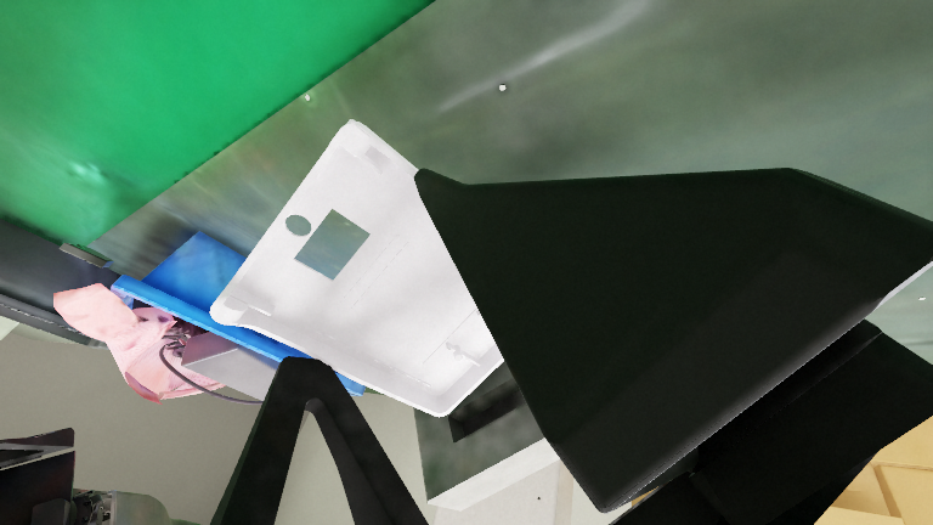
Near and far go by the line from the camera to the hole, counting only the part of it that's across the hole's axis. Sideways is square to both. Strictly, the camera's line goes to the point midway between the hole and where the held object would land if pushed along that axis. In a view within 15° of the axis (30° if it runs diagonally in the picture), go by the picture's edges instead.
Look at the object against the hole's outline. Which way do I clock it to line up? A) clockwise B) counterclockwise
A
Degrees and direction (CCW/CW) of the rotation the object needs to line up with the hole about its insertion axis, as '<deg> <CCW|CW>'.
4.7 CW
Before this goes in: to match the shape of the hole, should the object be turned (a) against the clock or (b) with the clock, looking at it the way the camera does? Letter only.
b
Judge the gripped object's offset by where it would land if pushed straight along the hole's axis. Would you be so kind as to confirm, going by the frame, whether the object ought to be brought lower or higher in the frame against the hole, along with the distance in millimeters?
Lower, 4.1 mm
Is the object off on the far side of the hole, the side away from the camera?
Yes
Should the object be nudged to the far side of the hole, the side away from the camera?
No
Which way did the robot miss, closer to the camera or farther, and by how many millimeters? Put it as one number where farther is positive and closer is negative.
+4.5 mm
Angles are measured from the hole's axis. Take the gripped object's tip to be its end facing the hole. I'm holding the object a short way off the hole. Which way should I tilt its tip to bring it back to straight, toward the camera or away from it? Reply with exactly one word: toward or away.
away
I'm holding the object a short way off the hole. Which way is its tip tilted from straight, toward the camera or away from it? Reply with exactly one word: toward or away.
toward
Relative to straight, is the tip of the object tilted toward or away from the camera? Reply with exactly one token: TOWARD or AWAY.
TOWARD
